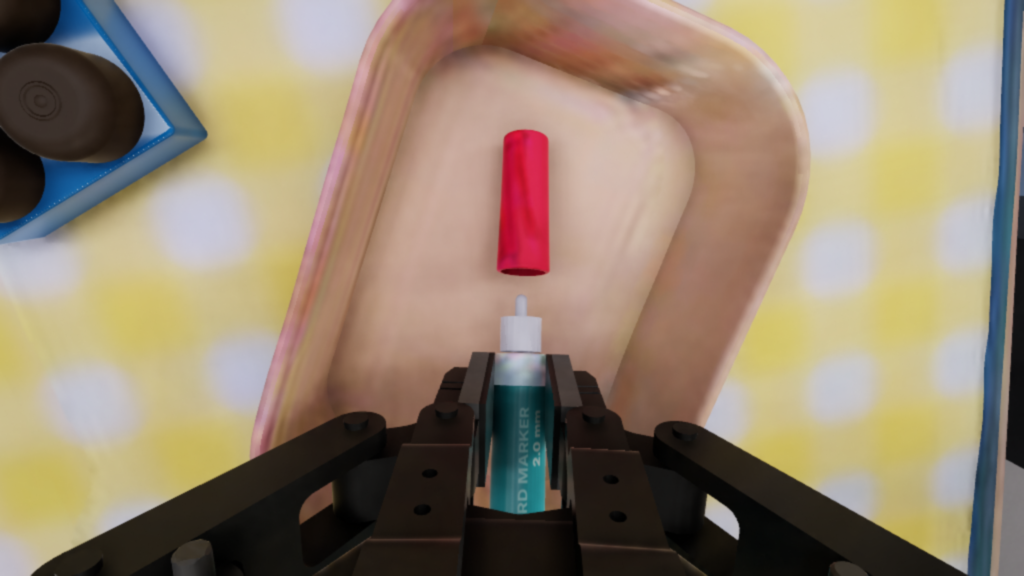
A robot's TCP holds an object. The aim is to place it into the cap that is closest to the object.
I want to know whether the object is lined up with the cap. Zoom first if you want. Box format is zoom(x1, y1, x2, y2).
zoom(390, 260, 590, 460)
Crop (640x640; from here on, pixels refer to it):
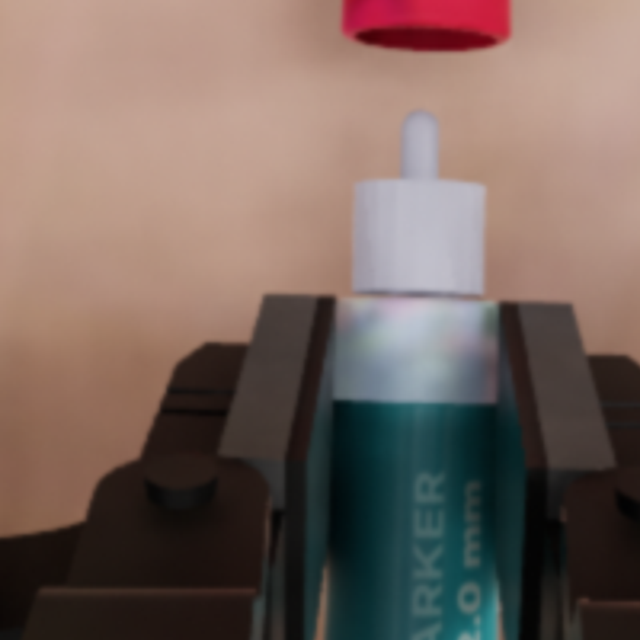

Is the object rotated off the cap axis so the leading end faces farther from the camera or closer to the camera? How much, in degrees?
1° farther

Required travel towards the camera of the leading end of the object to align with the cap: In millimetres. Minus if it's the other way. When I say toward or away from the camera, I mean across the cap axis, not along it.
1.7
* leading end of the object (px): (420, 109)
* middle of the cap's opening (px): (425, 38)
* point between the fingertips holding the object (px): (413, 426)
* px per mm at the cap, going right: 10.5
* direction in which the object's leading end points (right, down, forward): [0.02, -0.99, 0.15]
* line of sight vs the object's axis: 82°
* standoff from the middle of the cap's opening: 6.7 mm
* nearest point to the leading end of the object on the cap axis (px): (423, 107)
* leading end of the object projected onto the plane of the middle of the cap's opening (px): (422, 41)
